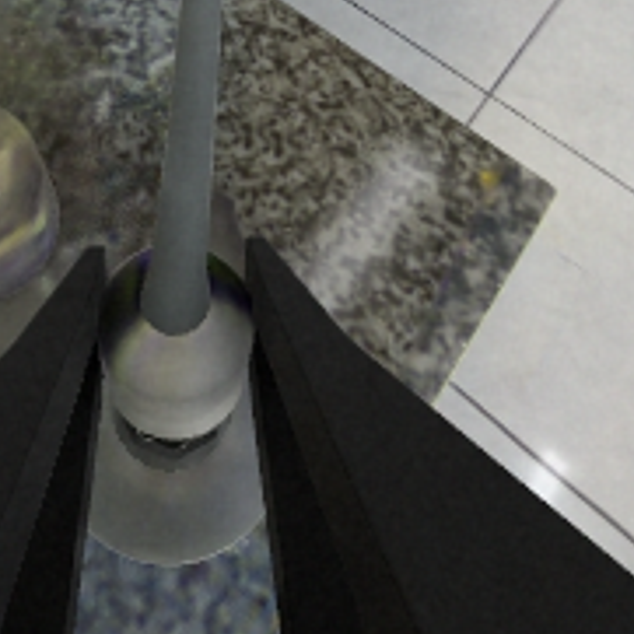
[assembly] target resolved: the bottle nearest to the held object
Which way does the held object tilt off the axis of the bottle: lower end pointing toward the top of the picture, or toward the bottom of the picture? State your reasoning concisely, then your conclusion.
Lower end at (175, 359)
50 mm back along its center line: (176, 202)
If it were straight, that would be at (182, 305)
The difference has a component of 106.6 px toward the top of the picture
At about 8.76 px/mm, that's 106.6 / 8.76 = 12.2 mm
Its top leans asin(12.2 / 50) = 14° that way, so its lower end points toward the bottom of the picture
So: down
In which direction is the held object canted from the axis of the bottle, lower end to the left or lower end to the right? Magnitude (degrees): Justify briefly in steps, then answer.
Lower end at (175, 359)
50 mm back along its center line: (176, 202)
If it were straight, that would be at (182, 305)
The difference has a component of 6.9 px to the left
At about 8.62 px/mm, that's 6.9 / 8.62 = 0.8 mm
Its top leans asin(0.8 / 50) = 1° that way, so its lower end points to the right
So: right, 1°
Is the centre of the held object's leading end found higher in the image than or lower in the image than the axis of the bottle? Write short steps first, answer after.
Lower end at (175, 359), bottle at (172, 393)
Gap along the axis ≈ 4.0 mm
Pushed straight on, it lands at (175, 361)
Its miss has a component of 31.3 px toward the top of the picture
Scale that way ≈ 6.24 px/mm
Offset = 31.3 / 6.24 = 5.0 mm
So: higher
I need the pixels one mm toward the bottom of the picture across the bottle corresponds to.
6.4
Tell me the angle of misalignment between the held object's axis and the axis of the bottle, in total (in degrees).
14°
